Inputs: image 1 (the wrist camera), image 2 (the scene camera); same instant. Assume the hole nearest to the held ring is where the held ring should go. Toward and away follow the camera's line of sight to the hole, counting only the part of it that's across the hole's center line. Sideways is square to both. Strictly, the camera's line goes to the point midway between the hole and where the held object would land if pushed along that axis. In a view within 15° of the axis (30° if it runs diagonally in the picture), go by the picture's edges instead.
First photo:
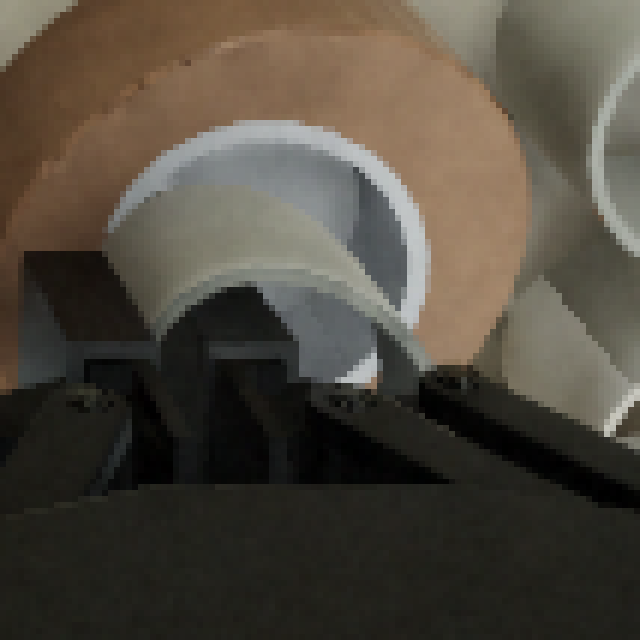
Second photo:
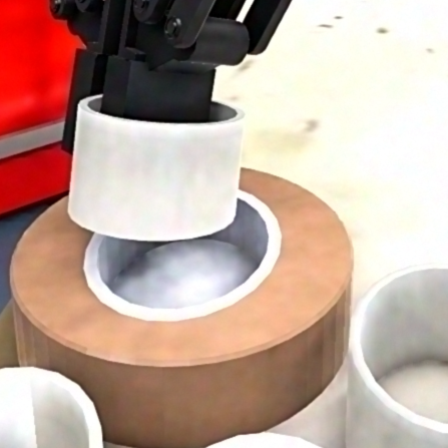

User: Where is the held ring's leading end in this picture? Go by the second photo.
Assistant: (153,210)
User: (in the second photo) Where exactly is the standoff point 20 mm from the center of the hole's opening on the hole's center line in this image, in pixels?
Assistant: (181,136)
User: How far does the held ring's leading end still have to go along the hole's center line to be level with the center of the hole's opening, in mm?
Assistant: 5.1 mm
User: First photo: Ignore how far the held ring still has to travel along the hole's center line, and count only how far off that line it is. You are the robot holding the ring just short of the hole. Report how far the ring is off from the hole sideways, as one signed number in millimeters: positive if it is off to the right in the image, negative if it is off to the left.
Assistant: -5.7 mm
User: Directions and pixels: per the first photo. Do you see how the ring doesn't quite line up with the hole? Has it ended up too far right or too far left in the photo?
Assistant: It's ended up too far left.
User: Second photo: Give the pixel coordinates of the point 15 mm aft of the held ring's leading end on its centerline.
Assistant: (162,123)
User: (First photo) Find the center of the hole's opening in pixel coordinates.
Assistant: (266,274)
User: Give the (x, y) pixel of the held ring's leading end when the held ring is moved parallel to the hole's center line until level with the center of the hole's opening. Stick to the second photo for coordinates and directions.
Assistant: (154,236)
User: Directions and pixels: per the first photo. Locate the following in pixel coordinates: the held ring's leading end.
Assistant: (238,339)
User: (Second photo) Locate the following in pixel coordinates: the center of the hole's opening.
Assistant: (184,242)
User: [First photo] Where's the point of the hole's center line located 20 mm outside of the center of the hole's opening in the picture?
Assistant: (362,425)
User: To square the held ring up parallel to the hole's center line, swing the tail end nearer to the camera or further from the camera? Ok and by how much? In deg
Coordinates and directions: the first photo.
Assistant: further, 17 degrees
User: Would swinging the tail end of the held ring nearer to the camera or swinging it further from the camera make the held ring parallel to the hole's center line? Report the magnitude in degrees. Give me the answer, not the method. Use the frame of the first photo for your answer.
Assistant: further, 17 degrees
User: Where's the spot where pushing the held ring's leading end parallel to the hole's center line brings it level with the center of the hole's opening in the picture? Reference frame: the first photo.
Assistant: (216,302)
